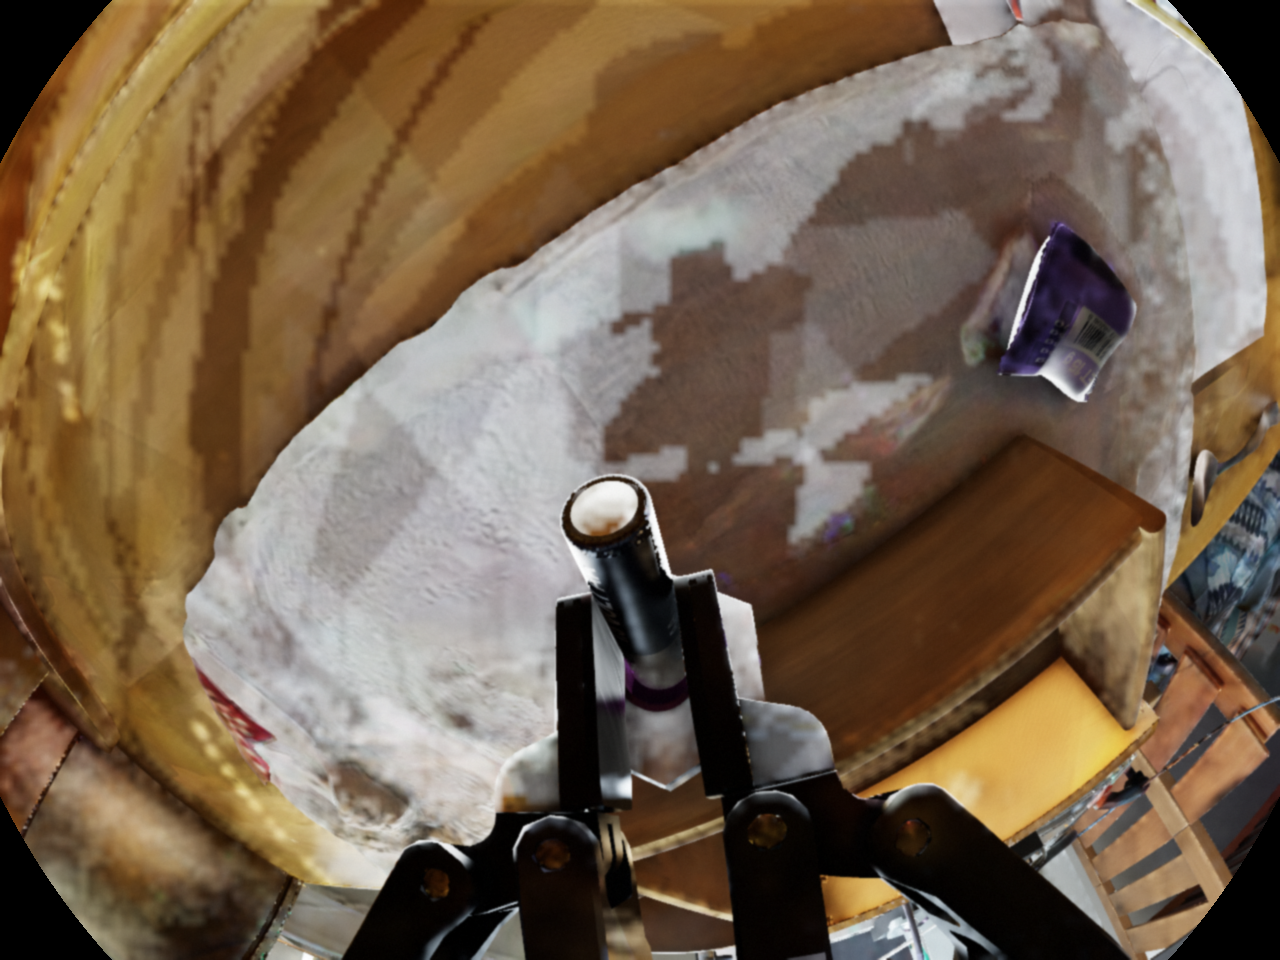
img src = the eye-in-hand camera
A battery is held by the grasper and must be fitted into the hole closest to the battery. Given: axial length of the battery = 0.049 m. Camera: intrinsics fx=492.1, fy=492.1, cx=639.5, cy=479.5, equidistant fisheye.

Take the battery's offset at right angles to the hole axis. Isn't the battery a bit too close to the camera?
No

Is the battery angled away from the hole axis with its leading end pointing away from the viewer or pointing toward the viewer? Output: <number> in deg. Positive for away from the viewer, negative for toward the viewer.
-9.3

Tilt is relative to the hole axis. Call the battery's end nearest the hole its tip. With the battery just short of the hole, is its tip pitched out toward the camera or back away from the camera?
Out toward the camera

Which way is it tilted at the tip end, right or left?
right

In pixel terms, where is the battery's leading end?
[662, 662]

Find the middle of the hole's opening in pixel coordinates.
[656, 669]

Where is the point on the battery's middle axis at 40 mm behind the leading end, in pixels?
[627, 549]

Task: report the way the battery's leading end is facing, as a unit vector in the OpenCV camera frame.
[0.17, 0.72, 0.68]

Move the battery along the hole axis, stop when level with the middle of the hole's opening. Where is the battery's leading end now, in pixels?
[662, 664]

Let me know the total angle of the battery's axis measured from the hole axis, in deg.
9.8 deg
